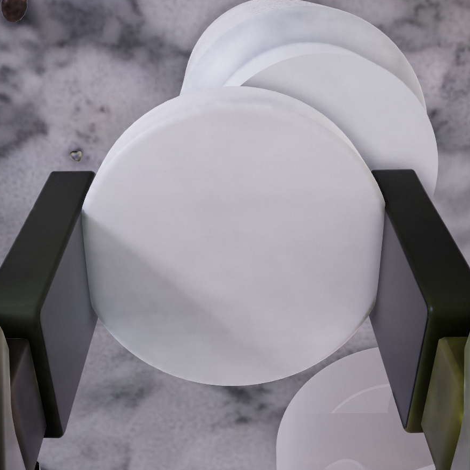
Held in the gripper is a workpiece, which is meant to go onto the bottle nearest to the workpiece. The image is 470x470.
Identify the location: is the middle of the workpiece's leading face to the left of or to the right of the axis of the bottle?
left

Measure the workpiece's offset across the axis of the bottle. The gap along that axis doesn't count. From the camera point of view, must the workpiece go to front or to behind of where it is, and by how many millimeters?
To front, 2.2 mm

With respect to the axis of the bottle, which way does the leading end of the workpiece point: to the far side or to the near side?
near side

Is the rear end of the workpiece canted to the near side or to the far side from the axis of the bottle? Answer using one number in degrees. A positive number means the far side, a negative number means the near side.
3
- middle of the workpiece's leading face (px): [232, 230]
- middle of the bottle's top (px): [318, 177]
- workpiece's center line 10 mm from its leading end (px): [234, 257]
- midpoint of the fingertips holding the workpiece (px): [233, 216]
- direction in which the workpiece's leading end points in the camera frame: [-0.01, -0.43, 0.90]
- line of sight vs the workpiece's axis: 24 degrees
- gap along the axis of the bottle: 7.2 mm
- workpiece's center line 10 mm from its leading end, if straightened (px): [234, 254]
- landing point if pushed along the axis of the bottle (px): [231, 215]
